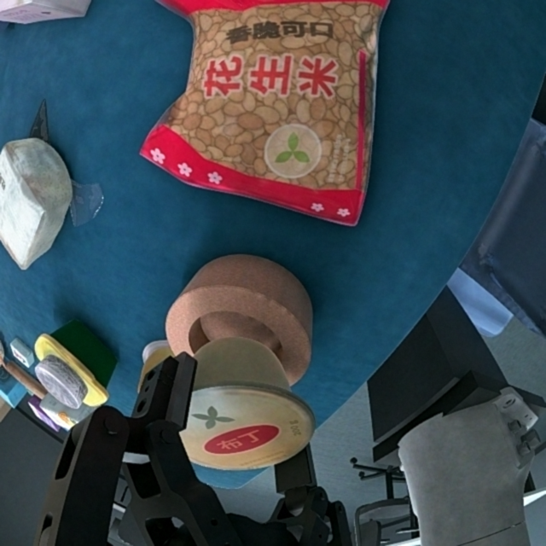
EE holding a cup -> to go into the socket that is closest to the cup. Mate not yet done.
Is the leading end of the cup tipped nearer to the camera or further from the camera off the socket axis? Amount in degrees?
9° further

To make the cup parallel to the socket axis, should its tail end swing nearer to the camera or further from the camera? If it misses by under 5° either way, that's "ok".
Further

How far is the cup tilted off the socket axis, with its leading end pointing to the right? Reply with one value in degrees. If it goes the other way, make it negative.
-12

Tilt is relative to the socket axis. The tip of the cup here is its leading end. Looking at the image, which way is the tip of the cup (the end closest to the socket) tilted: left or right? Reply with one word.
left

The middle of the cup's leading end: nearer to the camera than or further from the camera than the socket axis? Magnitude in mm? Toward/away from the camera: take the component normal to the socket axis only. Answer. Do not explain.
2.2 mm further
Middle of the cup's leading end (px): (235, 369)
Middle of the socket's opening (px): (234, 350)
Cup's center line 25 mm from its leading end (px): (235, 400)
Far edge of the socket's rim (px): (225, 378)
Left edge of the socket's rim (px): (188, 333)
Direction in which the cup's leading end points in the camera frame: [-0.12, -0.40, 0.91]
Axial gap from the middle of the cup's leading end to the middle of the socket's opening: 13.2 mm
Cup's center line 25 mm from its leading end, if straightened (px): (224, 402)
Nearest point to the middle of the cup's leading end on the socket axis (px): (229, 365)
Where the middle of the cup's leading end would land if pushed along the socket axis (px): (239, 354)
